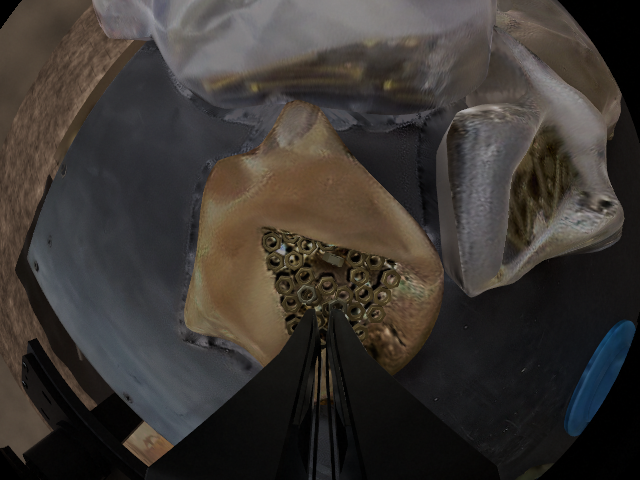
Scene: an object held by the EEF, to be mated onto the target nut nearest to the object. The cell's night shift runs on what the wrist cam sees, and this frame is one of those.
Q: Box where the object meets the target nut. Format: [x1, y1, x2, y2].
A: [280, 290, 380, 390]
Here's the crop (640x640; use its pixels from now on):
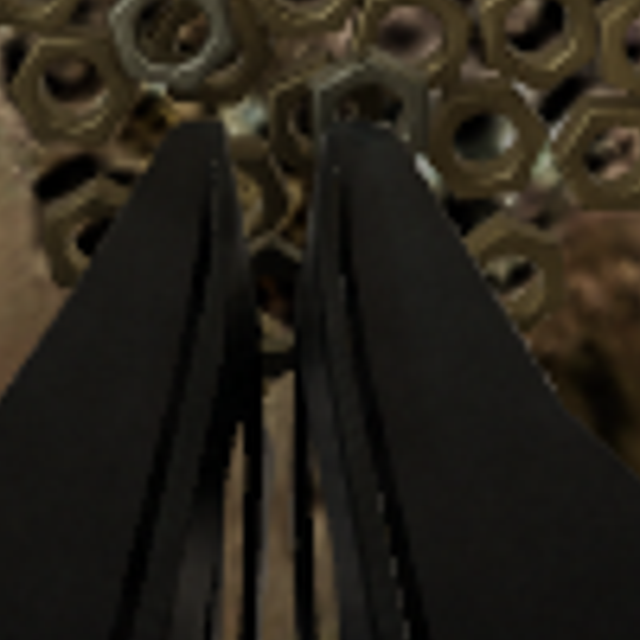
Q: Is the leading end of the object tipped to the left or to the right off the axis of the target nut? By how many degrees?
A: Hard to tell from this view: probably between 23° left and 5° right. A closer look or another angle would help.
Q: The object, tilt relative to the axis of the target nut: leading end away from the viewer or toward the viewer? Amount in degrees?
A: Hard to tell from this view: somewhere between 5° toward and 25° away. A closer look or another angle would help.
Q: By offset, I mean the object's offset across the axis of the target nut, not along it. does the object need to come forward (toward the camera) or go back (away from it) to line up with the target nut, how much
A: forward, 2.1 mm
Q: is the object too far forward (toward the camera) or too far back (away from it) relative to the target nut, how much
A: too far back, 2.1 mm
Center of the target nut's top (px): (227, 202)
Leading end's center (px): (269, 299)
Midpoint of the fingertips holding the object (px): (267, 210)
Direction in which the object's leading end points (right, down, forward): [0.01, 0.10, 0.99]
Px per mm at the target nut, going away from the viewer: 13.2
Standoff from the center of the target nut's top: 12.2 mm
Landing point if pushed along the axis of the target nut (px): (271, 233)
